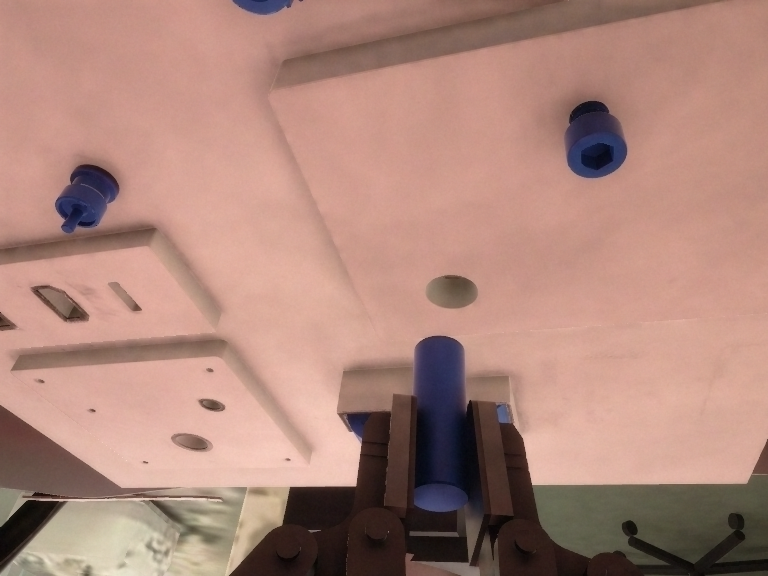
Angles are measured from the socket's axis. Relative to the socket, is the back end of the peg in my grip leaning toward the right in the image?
Yes

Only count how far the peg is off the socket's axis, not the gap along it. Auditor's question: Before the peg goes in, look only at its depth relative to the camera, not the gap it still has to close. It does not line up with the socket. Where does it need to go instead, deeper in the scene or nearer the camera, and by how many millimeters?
Nearer the camera, 8 mm

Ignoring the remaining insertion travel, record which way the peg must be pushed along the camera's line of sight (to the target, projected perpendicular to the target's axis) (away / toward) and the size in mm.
Toward, 8 mm

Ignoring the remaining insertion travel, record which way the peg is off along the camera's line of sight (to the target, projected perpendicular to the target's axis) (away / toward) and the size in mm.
Away, 8 mm

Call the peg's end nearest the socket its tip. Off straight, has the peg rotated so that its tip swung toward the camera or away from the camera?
Away from the camera

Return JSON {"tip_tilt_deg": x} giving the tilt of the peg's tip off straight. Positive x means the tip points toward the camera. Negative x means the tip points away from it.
{"tip_tilt_deg": -6}

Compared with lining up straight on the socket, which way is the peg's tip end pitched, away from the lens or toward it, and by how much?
Away from the lens, 6°

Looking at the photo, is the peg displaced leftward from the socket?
Yes

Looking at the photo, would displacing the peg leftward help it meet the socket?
No

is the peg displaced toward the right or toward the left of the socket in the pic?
toward the left
